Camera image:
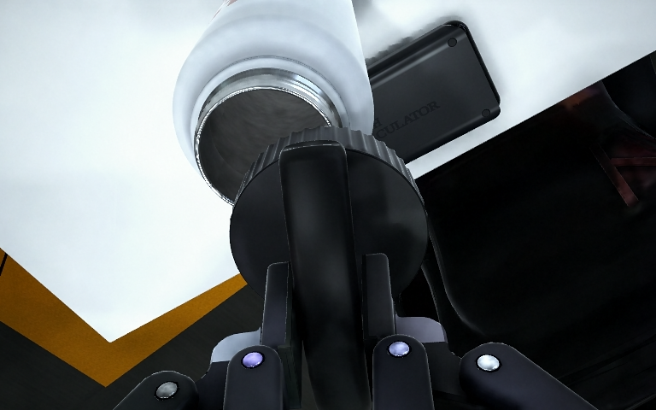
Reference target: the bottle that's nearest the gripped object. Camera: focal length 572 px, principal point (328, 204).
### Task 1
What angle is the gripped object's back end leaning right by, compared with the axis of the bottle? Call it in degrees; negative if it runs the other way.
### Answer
-1

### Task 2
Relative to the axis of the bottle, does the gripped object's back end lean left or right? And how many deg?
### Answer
1° left

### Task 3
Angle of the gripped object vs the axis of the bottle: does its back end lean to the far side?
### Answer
No

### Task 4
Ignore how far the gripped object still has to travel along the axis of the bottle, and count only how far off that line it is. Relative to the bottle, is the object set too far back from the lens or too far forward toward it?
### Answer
Too far back from the lens, 11.3 mm.

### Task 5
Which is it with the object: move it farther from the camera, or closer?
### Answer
Move it closer to the camera, 11.3 mm.

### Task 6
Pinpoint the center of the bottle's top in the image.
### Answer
(267, 155)

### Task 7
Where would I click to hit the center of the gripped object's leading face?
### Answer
(328, 210)

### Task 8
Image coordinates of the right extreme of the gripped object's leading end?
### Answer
(417, 216)

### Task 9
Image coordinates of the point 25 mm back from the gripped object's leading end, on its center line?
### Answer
(329, 245)

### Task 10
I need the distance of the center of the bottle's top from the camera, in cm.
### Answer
22.8 cm

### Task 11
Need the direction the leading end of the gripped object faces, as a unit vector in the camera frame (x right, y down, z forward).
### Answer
[-0.01, -0.46, 0.89]

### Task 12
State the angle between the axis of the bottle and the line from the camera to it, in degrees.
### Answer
27

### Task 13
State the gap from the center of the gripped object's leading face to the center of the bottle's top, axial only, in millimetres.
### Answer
20.5

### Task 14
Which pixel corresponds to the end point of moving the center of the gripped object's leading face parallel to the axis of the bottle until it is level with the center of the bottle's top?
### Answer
(327, 184)
